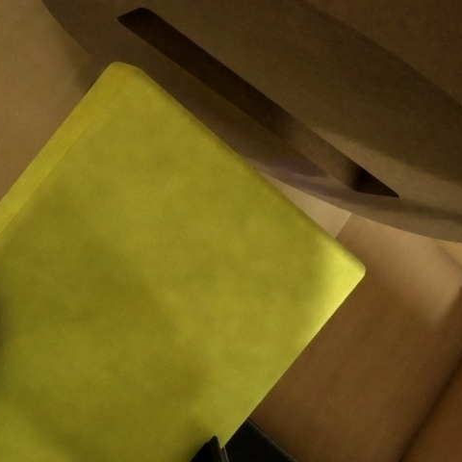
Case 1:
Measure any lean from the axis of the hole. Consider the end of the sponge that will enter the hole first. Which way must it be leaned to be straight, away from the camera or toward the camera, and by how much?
Away from the camera, 7°
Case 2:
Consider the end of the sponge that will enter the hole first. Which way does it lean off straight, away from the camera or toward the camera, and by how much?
Toward the camera, 7°
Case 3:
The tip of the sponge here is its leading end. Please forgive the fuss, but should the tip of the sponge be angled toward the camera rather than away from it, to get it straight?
No
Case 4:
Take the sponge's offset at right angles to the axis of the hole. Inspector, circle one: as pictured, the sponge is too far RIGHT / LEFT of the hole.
Right
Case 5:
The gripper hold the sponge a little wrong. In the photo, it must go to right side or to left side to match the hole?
Left side
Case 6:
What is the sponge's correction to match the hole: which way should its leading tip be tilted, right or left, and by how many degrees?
Left, 10 degrees
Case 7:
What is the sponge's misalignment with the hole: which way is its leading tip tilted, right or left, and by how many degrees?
Right, 10 degrees
